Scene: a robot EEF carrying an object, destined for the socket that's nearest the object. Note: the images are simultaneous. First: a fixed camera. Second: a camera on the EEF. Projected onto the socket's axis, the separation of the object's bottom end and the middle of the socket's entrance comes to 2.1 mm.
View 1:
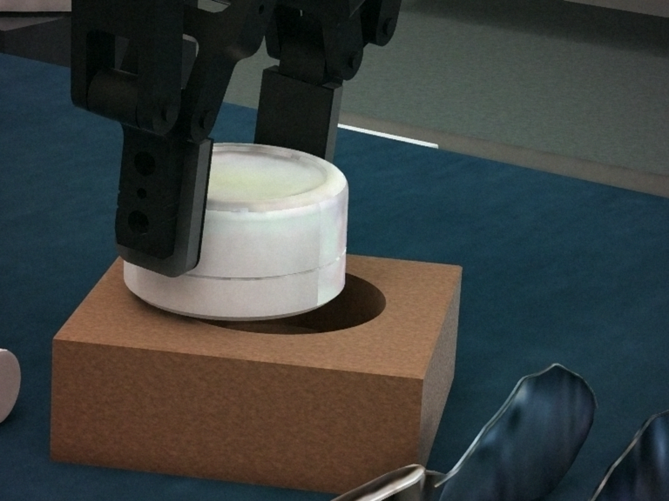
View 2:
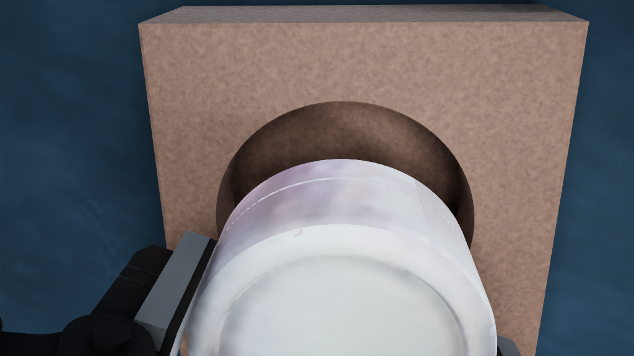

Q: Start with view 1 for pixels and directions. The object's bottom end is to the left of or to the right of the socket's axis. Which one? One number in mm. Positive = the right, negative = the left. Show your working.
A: Leading end at (234, 283), socket at (274, 295)
Gap along the axis ≈ 2.1 mm
Pushed straight in, it lands at (234, 291)
Its miss has a component of 40.9 px to the left
Scale that way ≈ 3.71 px/mm
Offset = 40.9 / 3.71 = 11.0 mm
=> -11.0
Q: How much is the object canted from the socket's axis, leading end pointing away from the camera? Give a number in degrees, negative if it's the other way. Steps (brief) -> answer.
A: If it were straight, the object would be seen about 71° from end-on
It's seen about 70° from end-on
Its back end leans 71 - 70 = 1° nearer to the camera, so its leading end points further from the camera
=> +1
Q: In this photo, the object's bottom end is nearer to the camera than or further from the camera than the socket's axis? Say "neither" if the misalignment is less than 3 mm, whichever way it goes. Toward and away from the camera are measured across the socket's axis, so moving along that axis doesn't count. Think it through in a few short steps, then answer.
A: View 1: leading end at (234, 283), socket at (274, 295)
View 2: leading end at (341, 272), socket at (343, 226)
Let g be the gap along the axis, d the offset away from view 1's camera, and s the offset to the right in view 1
s ≈ -11.0 mm
In view 1 it looks 2.7 mm out along the axis: 0.94 g + 0.33 d = 2.7
In view 2 it looks 0.2 mm across the axis (right is positive): -0.98 d - 0.22 s = 0.2
Solving: g = 2.1 mm, d = 2.3 mm
=> neither
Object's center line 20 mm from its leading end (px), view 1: (236, 213)
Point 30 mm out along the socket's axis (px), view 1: (280, 189)
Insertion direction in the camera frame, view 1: [-0.06, 0.95, 0.31]
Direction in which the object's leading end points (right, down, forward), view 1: [-0.04, 0.94, 0.33]
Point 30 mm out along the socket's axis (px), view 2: (338, 300)
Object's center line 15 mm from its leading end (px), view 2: (340, 310)
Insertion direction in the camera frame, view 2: [0.07, -0.38, 0.92]
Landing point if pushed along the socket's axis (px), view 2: (341, 267)
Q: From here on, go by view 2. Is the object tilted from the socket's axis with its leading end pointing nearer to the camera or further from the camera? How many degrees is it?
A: 1 degree nearer
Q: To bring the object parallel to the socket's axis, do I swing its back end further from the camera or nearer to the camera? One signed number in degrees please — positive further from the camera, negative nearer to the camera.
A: -1
